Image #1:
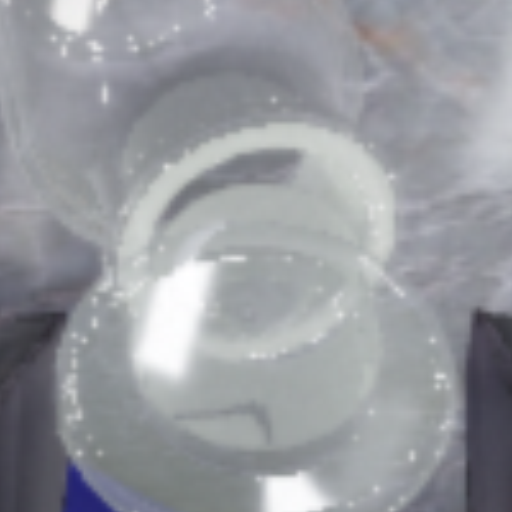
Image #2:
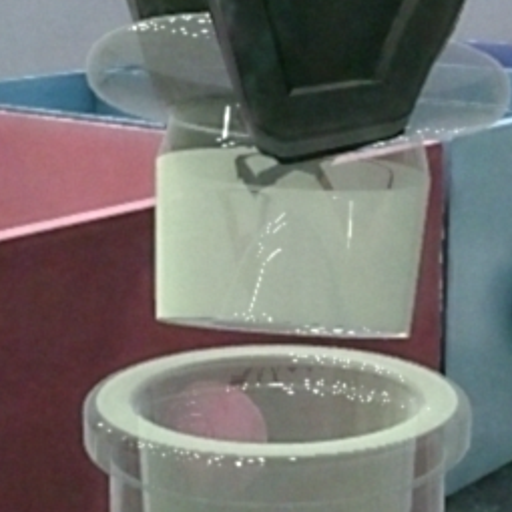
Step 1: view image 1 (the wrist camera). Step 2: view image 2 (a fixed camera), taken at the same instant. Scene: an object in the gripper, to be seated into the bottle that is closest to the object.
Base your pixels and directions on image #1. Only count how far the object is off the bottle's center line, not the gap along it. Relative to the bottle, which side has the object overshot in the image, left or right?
Left

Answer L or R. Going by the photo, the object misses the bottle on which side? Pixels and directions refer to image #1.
L

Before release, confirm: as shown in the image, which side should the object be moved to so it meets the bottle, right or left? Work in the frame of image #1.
Right

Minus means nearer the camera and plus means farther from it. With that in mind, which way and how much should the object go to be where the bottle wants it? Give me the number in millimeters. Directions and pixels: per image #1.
+1.3 mm

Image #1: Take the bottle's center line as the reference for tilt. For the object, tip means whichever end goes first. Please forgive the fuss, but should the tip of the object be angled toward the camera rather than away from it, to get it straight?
Yes

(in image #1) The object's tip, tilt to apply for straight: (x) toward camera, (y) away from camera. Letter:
x

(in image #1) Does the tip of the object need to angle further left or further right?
Further left

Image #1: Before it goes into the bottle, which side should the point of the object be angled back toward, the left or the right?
It should be angled back toward the left.
